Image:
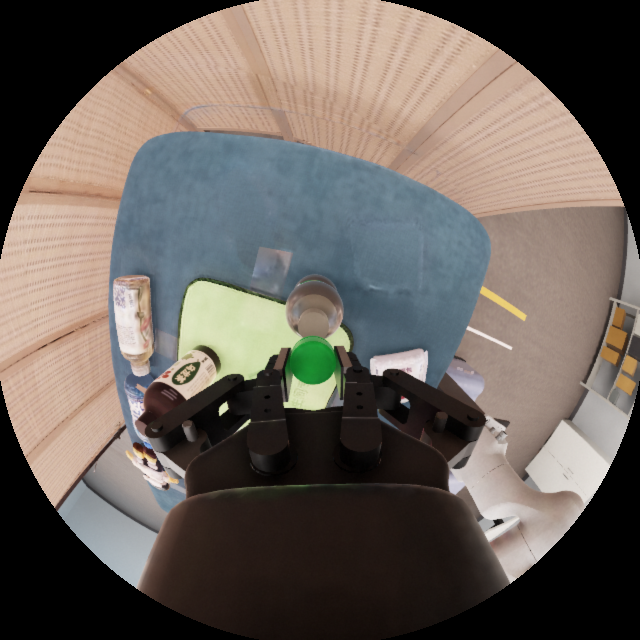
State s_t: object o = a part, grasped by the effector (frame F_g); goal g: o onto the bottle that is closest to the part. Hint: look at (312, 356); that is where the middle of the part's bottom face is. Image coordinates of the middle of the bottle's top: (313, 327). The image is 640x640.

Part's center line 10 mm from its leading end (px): (312, 360)
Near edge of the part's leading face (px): (313, 335)
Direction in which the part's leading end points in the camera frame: [-0.03, -0.13, 0.99]
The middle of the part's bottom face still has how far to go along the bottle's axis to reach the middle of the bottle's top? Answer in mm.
Can't tell exactly at this size: roughly 16 to 36 mm. A closer look would settle it.
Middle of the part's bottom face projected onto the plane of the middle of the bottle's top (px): (313, 340)
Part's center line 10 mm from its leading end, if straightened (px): (312, 362)
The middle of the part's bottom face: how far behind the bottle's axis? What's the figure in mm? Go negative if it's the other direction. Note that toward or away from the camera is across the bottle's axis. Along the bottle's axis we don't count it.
11.5
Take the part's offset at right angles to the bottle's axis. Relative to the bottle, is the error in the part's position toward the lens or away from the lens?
Away from the lens
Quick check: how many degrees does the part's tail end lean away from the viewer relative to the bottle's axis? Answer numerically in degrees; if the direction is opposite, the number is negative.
-8.5
